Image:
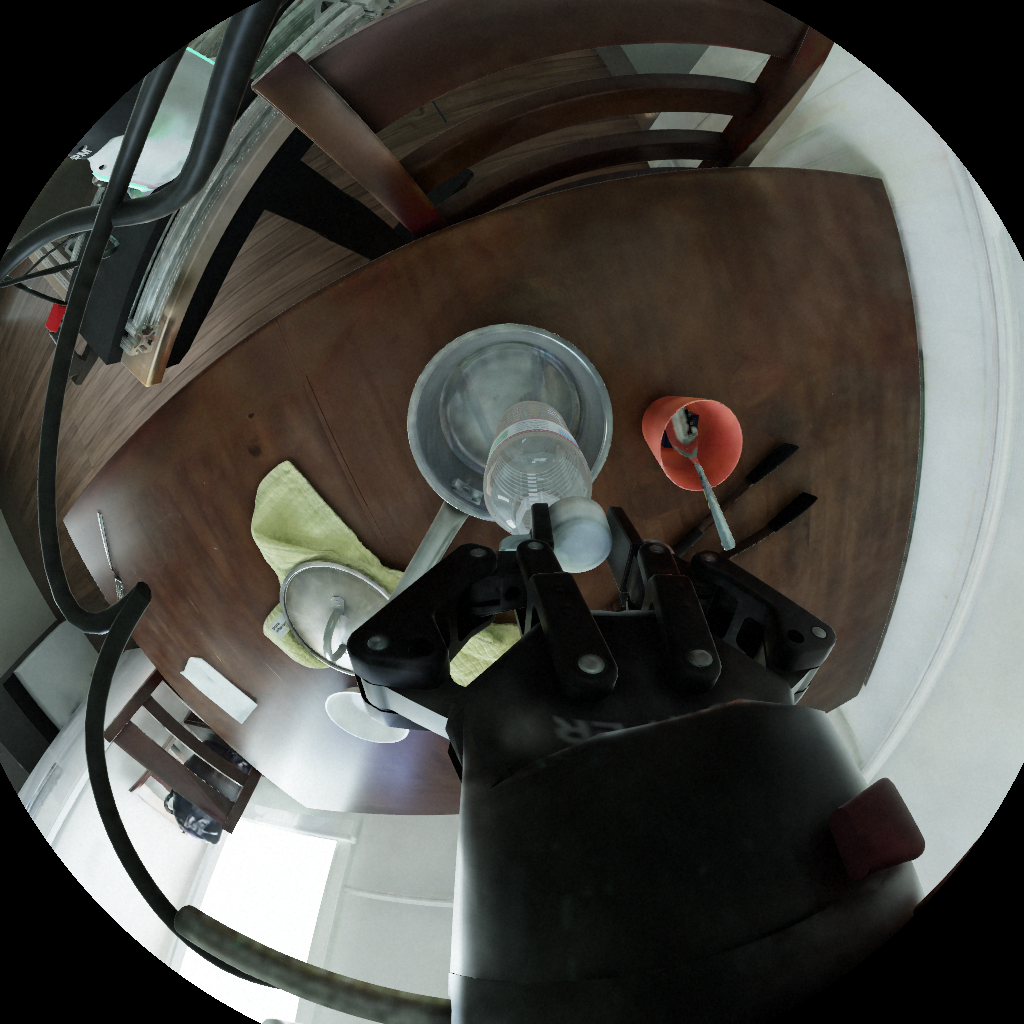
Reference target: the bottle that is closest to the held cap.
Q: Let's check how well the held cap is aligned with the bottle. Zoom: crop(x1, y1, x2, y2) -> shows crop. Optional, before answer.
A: crop(490, 420, 670, 600)
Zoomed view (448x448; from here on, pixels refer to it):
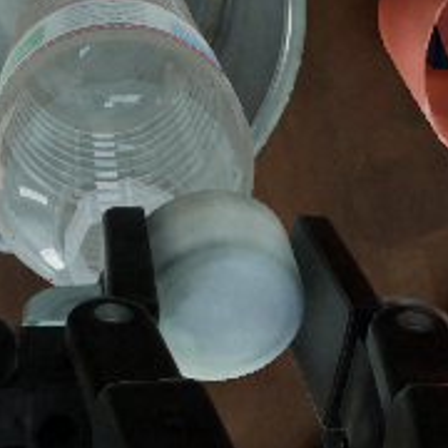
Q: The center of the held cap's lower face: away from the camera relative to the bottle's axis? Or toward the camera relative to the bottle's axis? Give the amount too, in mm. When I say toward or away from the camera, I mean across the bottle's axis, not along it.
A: toward, 2 mm
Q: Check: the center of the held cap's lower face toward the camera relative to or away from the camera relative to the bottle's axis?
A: toward
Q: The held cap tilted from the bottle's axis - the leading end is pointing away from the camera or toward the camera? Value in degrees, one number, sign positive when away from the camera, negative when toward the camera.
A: -7
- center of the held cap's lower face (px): (208, 261)
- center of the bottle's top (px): (130, 262)
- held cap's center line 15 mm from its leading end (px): (219, 310)
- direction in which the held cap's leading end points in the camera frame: [0.00, -0.52, 0.85]
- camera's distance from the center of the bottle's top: 18.6 cm
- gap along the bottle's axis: 9 mm
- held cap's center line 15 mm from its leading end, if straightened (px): (219, 301)
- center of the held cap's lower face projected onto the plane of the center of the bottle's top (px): (201, 238)
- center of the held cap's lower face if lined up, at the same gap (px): (132, 286)
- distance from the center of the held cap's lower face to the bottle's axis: 14 mm
